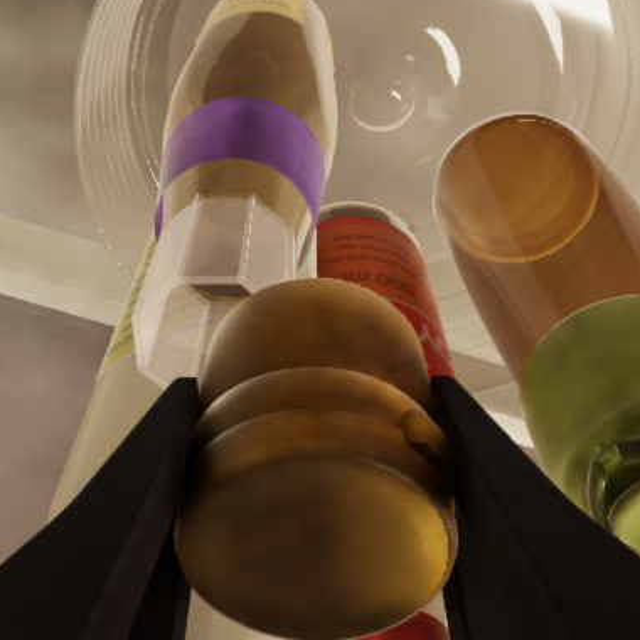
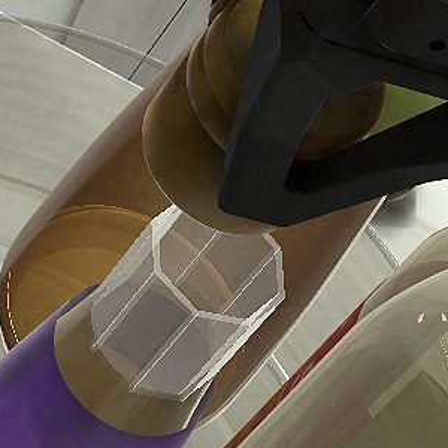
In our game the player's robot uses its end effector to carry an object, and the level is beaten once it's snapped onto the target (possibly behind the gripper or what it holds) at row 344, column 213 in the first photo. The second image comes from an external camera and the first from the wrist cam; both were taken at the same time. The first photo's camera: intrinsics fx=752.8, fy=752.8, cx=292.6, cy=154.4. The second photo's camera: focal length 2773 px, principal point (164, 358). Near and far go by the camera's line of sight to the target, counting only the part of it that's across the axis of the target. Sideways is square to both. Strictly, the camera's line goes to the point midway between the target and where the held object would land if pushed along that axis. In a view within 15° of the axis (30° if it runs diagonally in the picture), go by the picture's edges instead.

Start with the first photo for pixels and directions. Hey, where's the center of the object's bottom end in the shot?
(315, 366)
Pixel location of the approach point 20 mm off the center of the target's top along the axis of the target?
(197, 432)
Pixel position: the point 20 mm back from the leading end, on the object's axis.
(315, 466)
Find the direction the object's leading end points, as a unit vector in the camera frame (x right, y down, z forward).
[0.03, -0.41, 0.91]
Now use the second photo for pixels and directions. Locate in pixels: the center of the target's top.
(218, 259)
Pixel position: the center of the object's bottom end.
(223, 158)
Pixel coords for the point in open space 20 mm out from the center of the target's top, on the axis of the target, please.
(265, 203)
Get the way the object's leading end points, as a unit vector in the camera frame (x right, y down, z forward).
[-0.41, 0.46, 0.79]
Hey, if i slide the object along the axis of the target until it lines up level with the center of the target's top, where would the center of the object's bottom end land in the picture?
(205, 180)
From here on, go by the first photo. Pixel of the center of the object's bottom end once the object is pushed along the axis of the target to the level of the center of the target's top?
(314, 335)
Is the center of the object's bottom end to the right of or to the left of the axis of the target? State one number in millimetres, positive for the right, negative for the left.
16.8
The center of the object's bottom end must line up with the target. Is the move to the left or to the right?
Left
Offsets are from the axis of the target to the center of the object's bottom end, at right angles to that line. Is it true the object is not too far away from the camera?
Yes
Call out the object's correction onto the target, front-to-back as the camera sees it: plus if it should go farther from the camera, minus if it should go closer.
+3.4 mm
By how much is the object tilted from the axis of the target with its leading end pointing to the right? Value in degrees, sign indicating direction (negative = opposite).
1
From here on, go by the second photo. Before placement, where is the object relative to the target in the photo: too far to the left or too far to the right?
It's too far to the left.
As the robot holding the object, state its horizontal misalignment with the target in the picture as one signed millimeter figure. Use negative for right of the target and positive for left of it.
+11.2 mm
